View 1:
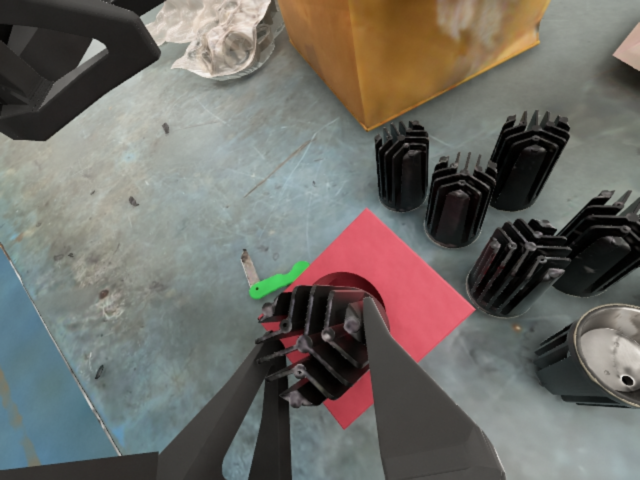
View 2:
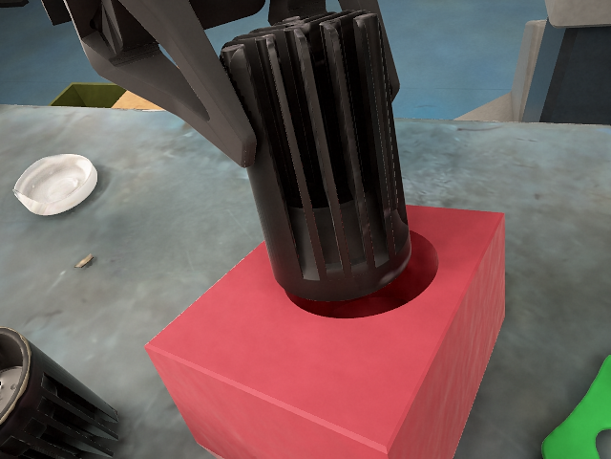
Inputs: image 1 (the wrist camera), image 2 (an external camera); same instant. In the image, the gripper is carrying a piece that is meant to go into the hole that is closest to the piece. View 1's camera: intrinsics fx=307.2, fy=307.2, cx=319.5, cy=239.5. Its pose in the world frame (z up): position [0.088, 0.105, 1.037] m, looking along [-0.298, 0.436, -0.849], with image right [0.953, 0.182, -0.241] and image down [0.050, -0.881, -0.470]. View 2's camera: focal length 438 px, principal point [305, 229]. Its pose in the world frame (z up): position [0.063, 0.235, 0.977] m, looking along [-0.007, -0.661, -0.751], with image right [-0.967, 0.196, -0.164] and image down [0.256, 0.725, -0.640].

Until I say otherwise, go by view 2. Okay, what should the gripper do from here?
Swing the piece's rear end 3 deg further from the camera, pivoting on its leading end. Shift the piece 5 mm to the right and 6 mm nearer to the camera. Then guide it straight in.
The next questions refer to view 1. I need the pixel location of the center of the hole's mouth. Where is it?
[341, 315]
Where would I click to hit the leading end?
[347, 328]
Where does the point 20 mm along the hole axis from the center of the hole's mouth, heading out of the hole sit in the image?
[333, 319]
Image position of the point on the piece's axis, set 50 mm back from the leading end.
[323, 337]
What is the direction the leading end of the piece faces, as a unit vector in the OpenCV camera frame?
[0.30, 0.20, 0.93]
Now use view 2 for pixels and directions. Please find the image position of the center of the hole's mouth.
[358, 265]
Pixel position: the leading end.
[340, 254]
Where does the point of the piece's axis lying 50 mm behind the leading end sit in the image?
[313, 118]
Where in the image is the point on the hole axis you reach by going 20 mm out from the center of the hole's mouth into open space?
[347, 214]
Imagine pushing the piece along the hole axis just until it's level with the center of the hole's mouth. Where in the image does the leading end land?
[341, 258]
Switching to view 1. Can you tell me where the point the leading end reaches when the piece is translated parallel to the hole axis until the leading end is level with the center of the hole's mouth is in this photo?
[348, 328]
